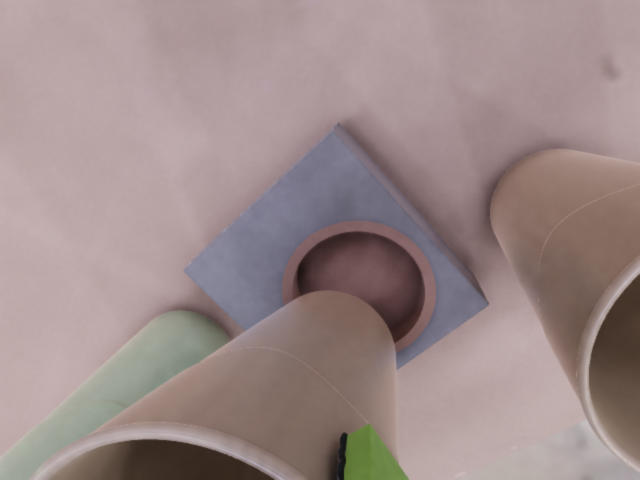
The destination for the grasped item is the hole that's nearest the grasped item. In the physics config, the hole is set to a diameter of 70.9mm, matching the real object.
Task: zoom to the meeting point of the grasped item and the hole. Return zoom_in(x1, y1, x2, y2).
zoom_in(120, 90, 510, 480)
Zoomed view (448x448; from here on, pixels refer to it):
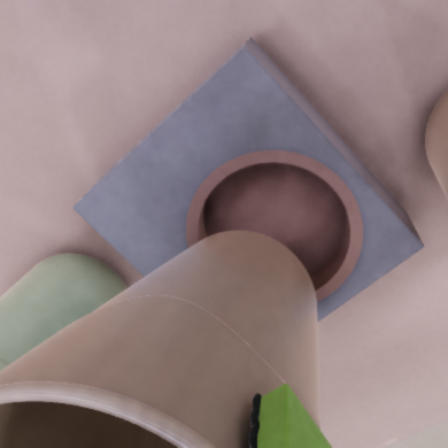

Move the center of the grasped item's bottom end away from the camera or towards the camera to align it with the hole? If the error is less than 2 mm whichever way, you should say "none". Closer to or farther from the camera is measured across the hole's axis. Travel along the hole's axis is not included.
Towards

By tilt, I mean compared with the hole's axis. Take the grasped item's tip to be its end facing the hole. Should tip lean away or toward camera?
toward

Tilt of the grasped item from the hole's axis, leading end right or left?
Right

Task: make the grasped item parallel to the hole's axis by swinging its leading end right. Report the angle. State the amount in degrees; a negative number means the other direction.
-8

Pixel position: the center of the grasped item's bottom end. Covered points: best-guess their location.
(242, 301)

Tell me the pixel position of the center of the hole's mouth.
(273, 234)

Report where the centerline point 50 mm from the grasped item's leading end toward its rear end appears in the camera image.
(216, 350)

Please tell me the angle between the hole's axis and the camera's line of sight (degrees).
25 degrees

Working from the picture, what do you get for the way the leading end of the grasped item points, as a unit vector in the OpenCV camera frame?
[0.21, -0.14, 0.97]

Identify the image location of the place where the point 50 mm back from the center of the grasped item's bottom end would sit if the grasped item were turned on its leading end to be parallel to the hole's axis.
(232, 374)

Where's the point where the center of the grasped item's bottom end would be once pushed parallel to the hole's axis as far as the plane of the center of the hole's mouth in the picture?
(245, 279)
